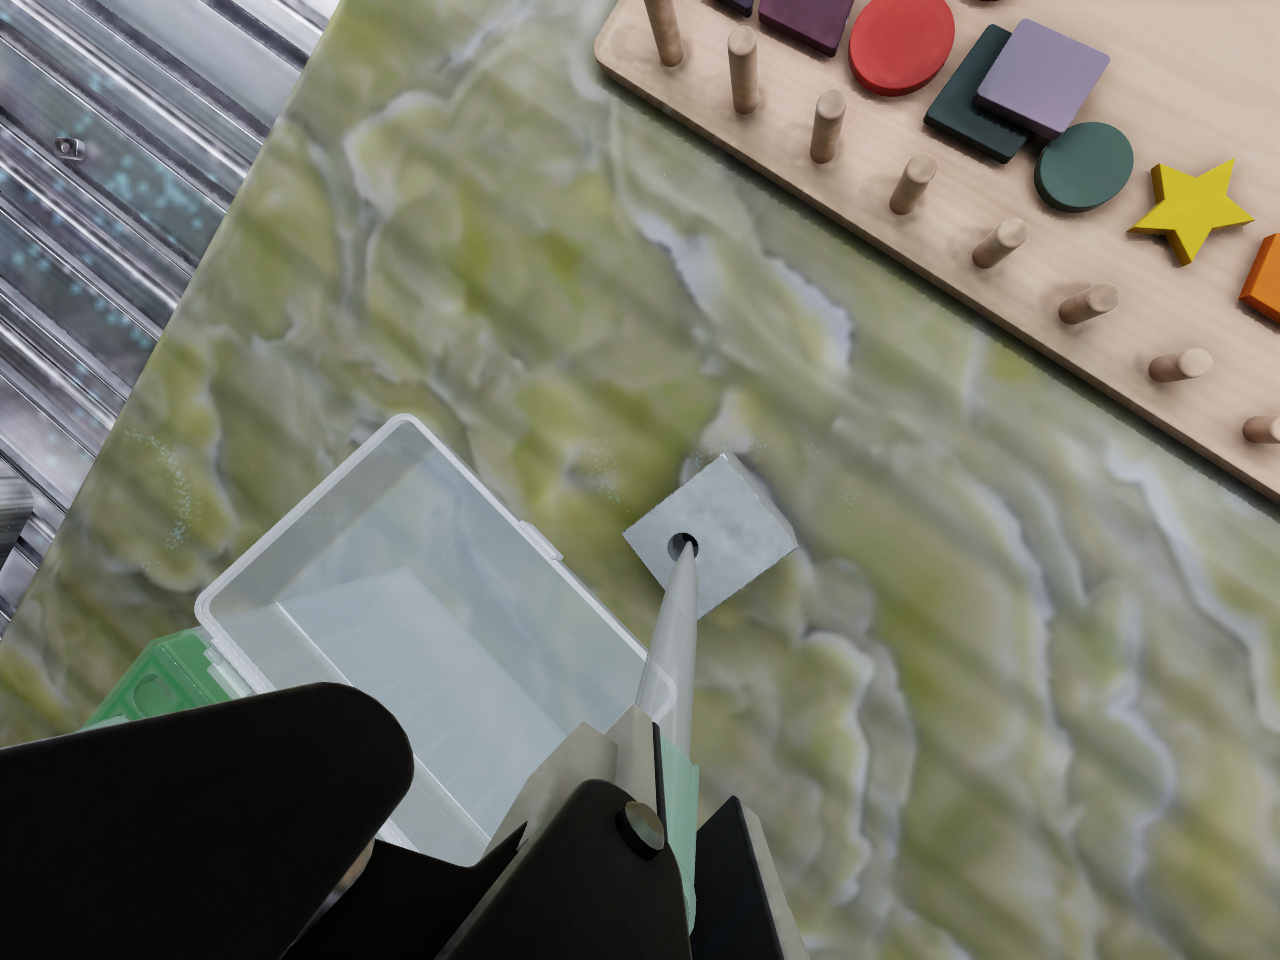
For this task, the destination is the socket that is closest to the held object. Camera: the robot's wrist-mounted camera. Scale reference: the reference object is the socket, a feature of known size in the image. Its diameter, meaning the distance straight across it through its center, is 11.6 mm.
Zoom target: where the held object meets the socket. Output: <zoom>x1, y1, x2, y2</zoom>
<zoom>640, 490, 740, 590</zoom>
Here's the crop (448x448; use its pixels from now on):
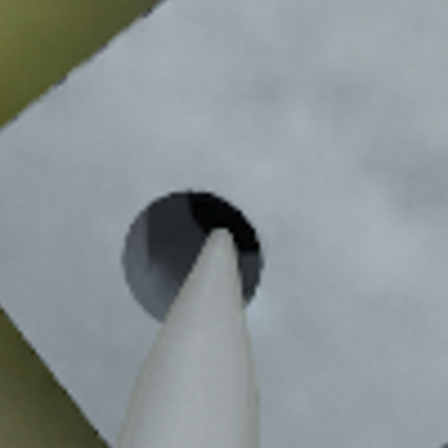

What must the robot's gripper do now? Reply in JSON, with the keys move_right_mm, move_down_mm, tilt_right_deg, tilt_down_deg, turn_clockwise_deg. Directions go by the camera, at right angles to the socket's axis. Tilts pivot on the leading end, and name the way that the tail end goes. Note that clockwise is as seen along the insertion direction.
{"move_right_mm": -3.0, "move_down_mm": 2.6, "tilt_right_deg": -5, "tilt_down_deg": -7, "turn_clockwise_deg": 0}
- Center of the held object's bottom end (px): (220, 240)
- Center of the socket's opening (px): (192, 260)
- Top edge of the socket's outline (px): (192, 190)
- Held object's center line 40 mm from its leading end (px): (193, 415)
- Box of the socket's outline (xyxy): [122, 190, 263, 331]
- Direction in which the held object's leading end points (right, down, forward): [0.12, -0.19, 0.97]

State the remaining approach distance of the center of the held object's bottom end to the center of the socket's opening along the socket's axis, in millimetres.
Unclear when looking along the axis: roughly 0 to 15 mm. A side view would settle it.
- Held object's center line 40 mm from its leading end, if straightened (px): (144, 337)
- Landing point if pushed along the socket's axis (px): (229, 230)
